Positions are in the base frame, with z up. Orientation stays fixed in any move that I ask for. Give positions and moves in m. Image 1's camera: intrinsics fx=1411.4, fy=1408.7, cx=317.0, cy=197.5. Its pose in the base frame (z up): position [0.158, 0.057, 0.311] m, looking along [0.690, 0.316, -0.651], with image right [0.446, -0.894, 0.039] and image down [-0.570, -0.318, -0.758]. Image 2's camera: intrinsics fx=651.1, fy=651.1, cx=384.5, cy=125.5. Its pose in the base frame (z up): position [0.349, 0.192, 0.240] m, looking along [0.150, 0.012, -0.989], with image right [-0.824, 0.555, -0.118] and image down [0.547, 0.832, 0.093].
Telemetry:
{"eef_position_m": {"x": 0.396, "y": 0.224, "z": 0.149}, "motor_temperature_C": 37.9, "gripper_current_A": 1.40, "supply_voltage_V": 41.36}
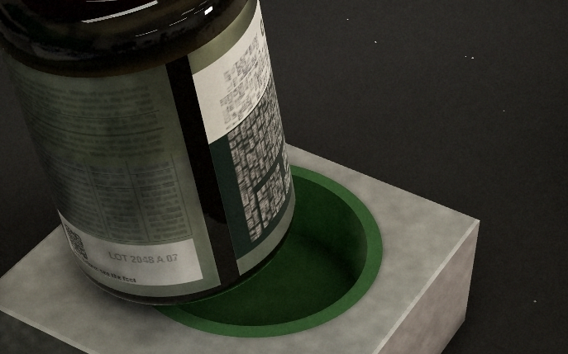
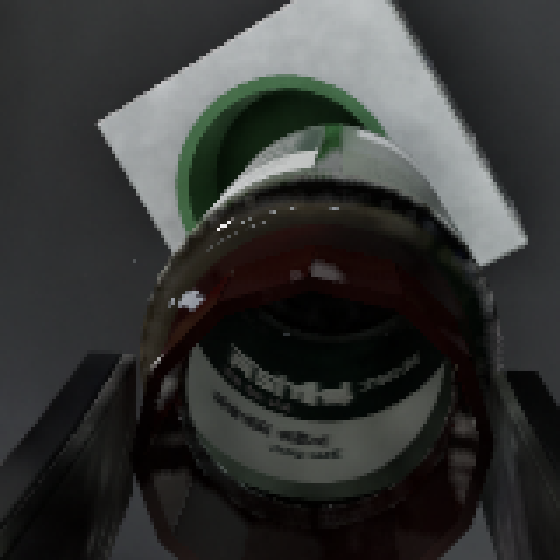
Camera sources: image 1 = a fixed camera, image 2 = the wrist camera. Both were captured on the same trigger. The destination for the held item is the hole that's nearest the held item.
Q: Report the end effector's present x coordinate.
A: 0.396 m

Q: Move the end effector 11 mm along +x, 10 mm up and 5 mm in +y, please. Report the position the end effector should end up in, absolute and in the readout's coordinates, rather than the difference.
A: {"x": 0.407, "y": 0.229, "z": 0.159}
